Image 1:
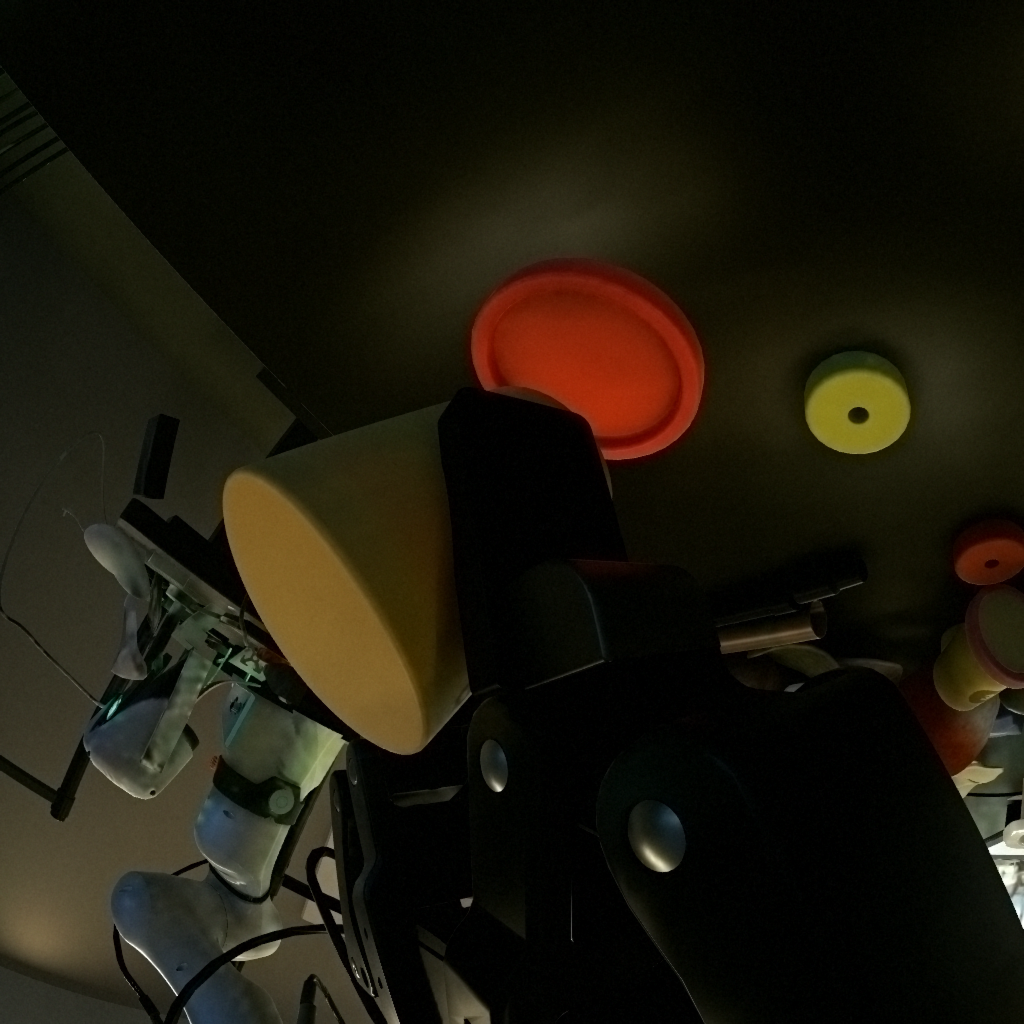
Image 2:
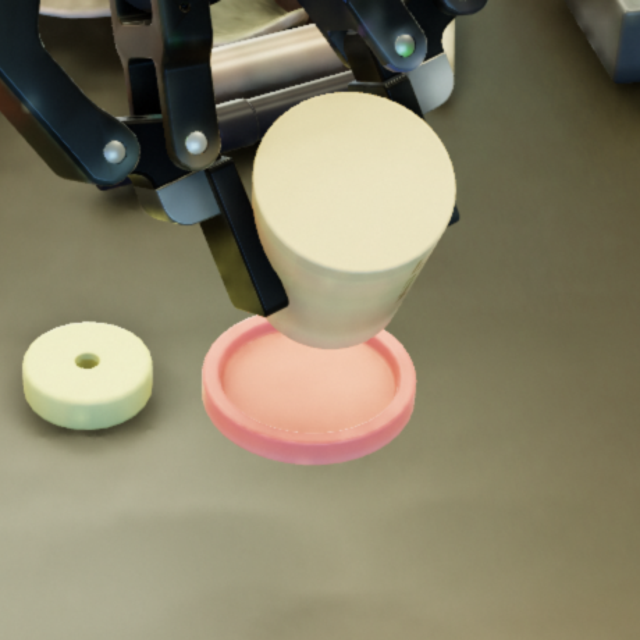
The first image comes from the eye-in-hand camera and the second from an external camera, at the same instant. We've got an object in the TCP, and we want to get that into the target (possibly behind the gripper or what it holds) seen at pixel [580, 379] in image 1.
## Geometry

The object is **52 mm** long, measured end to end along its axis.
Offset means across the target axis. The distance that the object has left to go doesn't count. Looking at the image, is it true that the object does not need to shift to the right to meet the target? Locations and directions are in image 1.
No

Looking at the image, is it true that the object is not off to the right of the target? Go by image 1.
Yes

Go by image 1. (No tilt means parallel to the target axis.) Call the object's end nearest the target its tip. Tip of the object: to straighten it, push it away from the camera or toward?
Toward

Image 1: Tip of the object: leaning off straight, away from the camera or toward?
Away

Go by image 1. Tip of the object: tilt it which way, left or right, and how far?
21.5° to the left

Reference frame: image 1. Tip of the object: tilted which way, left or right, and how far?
21.5° to the right

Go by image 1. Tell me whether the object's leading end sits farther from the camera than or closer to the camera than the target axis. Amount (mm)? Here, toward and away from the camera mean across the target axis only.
farther, 3.3 mm

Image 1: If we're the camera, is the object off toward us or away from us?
away from us
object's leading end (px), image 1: [528, 478]
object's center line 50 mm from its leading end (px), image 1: [318, 616]
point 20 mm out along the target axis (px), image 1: [552, 442]
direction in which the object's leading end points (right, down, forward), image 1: [0.60, -0.42, 0.68]
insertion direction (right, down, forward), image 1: [0.36, -0.79, 0.50]
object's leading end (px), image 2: [326, 280]
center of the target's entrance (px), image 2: [309, 372]
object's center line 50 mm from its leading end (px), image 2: [353, 185]
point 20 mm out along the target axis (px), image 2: [312, 310]
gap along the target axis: 28.1 mm
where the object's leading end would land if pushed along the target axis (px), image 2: [321, 368]
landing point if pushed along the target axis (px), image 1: [570, 386]
